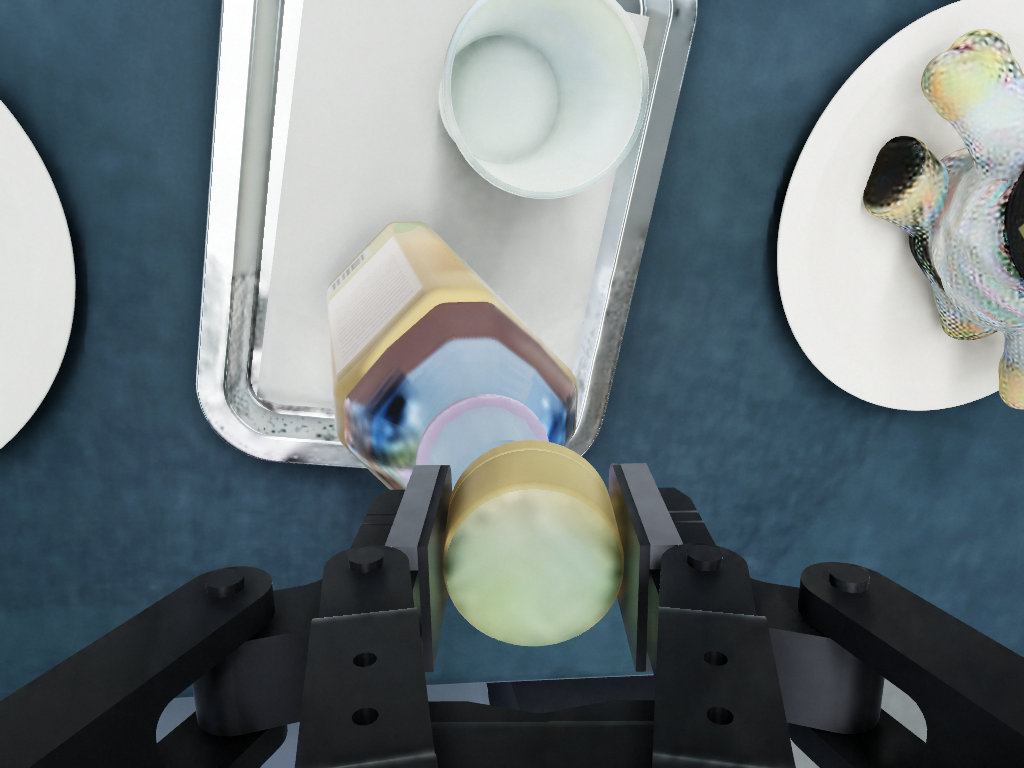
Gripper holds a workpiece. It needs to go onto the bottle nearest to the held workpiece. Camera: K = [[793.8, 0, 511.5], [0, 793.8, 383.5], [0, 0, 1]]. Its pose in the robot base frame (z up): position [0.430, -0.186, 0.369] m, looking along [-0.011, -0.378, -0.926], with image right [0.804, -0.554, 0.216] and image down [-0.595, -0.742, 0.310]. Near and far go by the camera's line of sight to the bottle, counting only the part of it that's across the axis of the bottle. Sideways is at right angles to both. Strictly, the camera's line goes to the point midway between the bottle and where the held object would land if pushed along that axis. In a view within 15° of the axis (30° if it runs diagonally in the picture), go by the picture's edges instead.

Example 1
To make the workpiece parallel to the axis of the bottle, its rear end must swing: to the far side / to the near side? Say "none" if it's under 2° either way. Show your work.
Leading end at (529, 515)
20 mm back along its center line: (532, 567)
If it were straight, that would be at (557, 569)
The difference has a component of 11.0 px to the near side
At about 4.88 px/mm, that's 11.0 / 4.88 = 2.3 mm
Its rear end leans asin(2.3 / 20) = 7° that way, so its leading end points to the far side
Final answer: Far side
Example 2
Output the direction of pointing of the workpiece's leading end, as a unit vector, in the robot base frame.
[0.16, -0.15, -0.98]
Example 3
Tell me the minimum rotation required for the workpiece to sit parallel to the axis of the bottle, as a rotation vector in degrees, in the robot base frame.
[9, 9, 0]
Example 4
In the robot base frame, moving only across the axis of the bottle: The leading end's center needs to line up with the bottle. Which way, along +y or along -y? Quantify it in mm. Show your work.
Move right ≈ -3.5 mm, along [0.98, -0.20, 0.00]
Move to the far side ≈ 6.8 mm, along [-0.20, -0.98, 0.00]
y: -3.5 × -0.2 + 6.8 × -0.98 = -6.0 mm
Final answer: 6.0 mm -y
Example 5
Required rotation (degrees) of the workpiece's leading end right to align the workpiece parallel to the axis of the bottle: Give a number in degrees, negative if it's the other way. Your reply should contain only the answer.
-11
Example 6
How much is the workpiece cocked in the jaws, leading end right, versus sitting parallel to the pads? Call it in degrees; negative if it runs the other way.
-1
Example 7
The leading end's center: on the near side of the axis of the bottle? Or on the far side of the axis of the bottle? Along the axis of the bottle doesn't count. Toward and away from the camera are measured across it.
Near side
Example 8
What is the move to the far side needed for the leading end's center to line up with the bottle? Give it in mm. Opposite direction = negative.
6.8
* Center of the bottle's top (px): (501, 494)
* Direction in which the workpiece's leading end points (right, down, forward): [0.00, -0.29, 0.96]
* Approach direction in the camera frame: [-0.22, -0.31, 0.93]
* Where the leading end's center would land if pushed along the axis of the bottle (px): (503, 464)
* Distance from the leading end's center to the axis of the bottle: 7.7 mm
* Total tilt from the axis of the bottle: 13°
